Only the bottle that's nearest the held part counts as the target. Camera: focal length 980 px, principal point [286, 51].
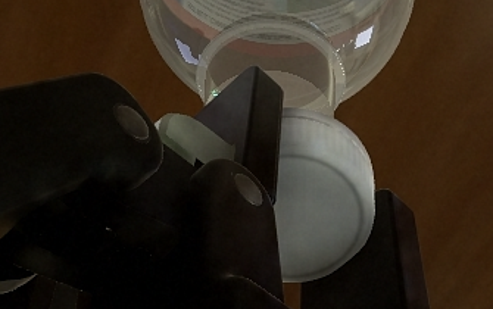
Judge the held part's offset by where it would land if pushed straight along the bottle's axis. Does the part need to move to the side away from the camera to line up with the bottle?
Yes
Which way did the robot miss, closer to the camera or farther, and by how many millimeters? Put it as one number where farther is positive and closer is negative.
-2 mm
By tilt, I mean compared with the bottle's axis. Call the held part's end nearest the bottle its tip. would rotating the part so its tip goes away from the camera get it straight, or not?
no
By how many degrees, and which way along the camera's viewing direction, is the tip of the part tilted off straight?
15° away from the camera
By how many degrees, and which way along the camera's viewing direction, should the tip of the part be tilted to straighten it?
15° toward the camera
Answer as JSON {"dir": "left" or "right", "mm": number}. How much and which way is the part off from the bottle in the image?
{"dir": "right", "mm": 4}
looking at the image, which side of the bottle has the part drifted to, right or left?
right
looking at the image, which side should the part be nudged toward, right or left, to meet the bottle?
left
